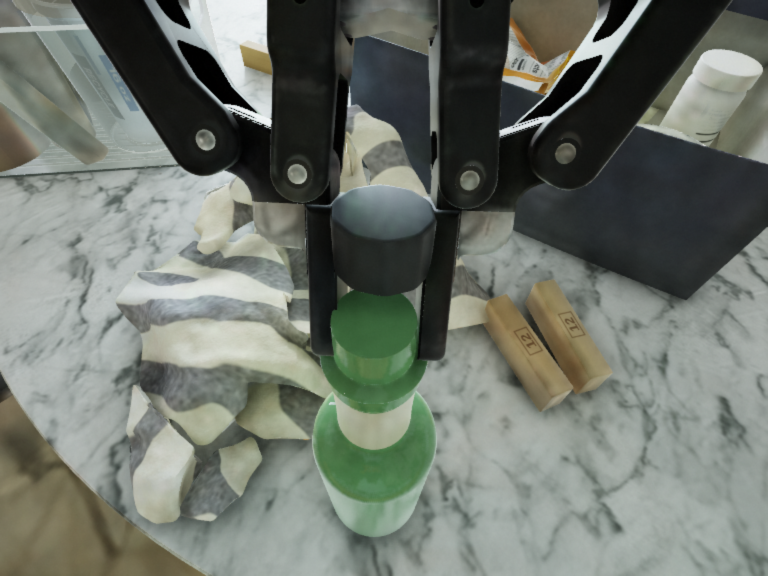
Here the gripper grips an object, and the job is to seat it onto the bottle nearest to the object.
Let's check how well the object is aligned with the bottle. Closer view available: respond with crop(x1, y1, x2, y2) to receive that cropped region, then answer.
crop(250, 170, 520, 440)
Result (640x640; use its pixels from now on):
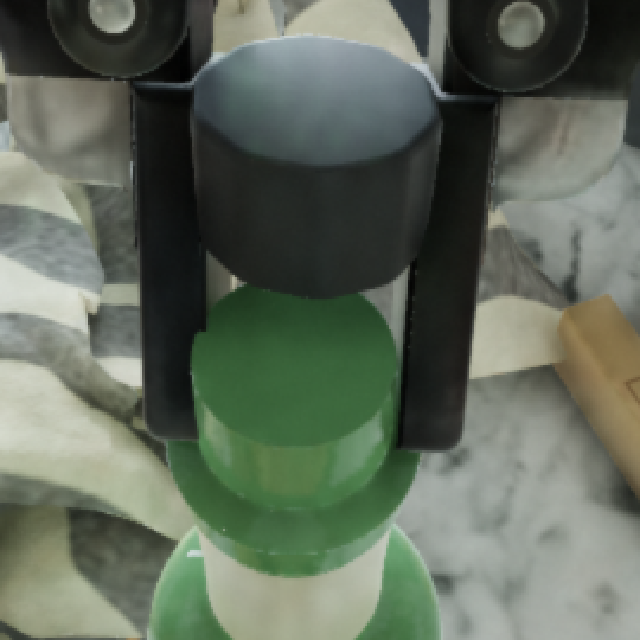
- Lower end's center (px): (312, 222)
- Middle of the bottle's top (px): (294, 354)
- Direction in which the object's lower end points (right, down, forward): [-0.04, 0.73, 0.68]
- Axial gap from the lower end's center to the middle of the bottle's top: 6 mm
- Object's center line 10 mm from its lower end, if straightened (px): (313, 151)
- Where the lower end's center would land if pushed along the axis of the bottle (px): (311, 262)

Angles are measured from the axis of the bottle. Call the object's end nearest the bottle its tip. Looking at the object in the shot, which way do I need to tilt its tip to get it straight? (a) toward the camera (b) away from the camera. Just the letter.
b

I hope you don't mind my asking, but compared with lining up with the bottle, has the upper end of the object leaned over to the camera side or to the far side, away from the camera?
Far side

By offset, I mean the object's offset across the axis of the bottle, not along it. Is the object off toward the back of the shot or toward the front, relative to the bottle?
Toward the back
